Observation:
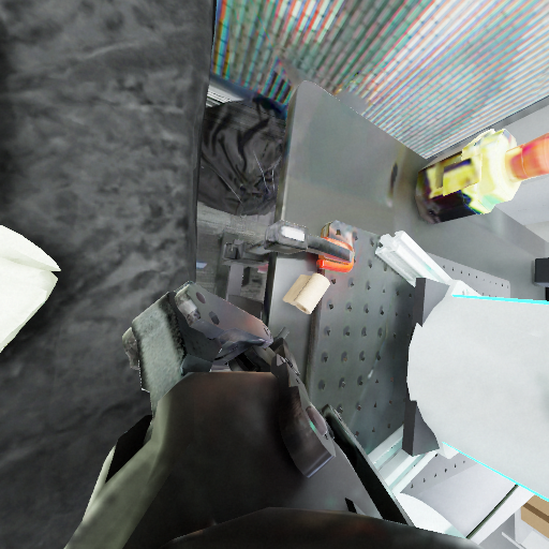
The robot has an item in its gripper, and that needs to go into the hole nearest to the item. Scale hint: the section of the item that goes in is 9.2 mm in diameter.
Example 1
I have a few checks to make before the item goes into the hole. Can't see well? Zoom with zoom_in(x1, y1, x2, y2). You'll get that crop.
zoom_in(250, 260, 360, 370)
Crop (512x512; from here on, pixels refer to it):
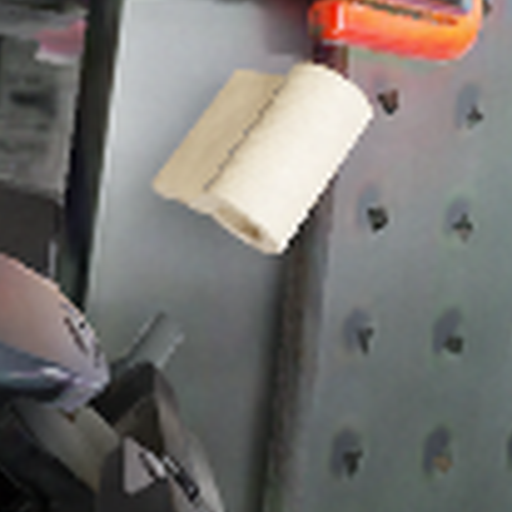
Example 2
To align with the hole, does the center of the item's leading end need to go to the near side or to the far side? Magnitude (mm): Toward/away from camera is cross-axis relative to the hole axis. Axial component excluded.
Can't tell exactly from this view: probably between 12.0 mm to the near side and 4.0 mm to the far side. A closer look or another angle would help.
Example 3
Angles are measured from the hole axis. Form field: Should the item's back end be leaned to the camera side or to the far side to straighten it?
The back end should be leaned 9° to the far side.
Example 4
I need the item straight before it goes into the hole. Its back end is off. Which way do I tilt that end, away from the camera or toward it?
Away from the camera.
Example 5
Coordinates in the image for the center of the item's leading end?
[170, 322]
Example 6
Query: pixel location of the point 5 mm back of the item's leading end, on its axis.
[154, 345]
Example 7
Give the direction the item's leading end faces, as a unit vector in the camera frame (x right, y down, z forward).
[0.60, -0.66, 0.45]
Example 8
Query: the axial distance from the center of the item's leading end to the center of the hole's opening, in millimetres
22.1 mm
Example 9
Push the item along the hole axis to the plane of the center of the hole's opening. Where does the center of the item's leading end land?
[239, 224]
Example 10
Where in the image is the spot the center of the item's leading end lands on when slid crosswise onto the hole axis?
[169, 322]
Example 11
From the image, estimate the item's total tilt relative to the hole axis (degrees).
10°
